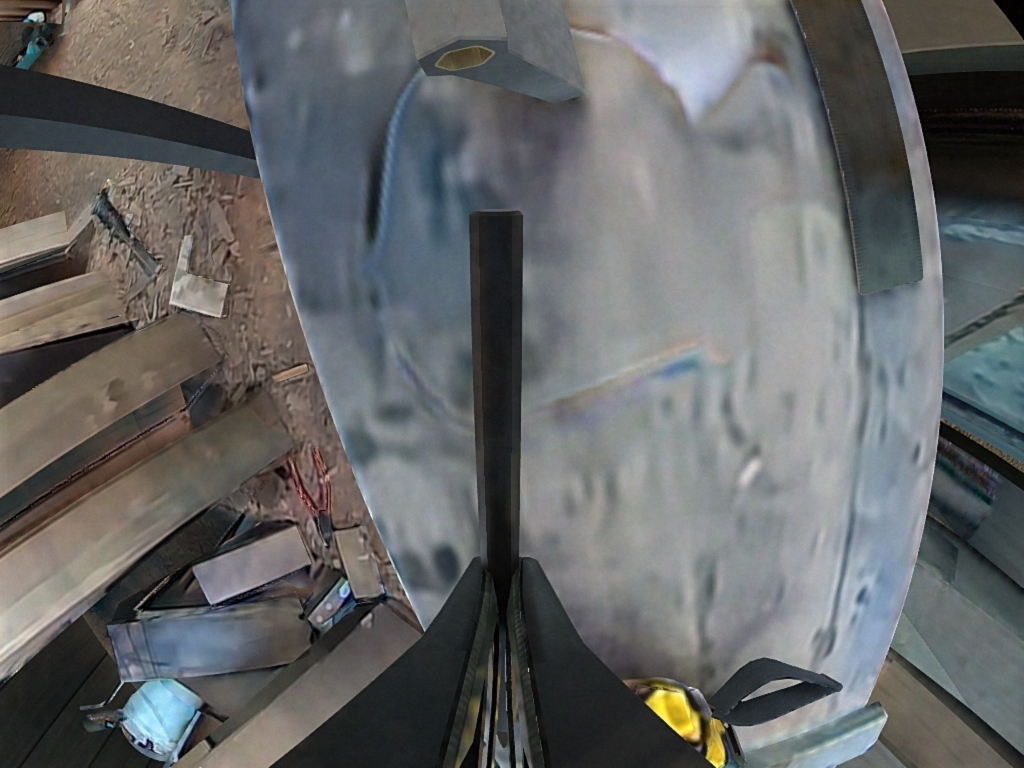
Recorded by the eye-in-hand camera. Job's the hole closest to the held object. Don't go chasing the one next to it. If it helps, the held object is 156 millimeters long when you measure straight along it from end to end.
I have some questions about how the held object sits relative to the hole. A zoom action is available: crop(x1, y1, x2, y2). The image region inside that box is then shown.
crop(220, 0, 740, 520)
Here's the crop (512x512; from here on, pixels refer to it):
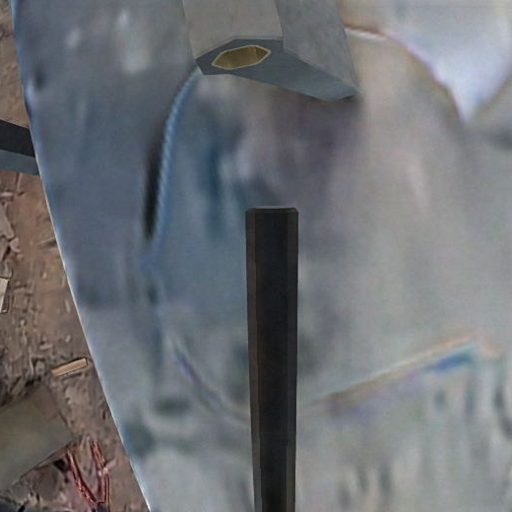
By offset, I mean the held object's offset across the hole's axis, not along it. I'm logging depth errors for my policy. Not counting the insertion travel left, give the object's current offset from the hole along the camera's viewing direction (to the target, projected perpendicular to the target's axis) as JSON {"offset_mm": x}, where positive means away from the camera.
{"offset_mm": -5.0}
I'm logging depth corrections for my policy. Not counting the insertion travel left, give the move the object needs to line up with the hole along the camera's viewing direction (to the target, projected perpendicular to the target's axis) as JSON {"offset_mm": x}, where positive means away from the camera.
{"offset_mm": 5.0}
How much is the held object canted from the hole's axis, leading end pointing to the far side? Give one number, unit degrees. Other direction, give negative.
-8
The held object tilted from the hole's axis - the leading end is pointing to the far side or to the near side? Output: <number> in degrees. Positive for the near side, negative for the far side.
8
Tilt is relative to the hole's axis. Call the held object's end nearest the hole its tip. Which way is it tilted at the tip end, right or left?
right
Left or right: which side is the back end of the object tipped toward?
Left
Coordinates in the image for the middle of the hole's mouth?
(241, 57)
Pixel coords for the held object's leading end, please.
(271, 206)
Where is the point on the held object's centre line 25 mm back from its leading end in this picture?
(273, 372)
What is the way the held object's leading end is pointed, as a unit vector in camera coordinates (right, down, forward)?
[0.00, -0.91, -0.41]
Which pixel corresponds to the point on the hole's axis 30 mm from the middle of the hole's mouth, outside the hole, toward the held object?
(279, 241)
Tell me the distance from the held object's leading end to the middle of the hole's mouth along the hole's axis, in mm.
25.1 mm
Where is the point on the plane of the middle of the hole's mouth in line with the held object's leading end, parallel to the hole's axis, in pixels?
(237, 45)
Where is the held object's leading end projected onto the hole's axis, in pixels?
(273, 209)
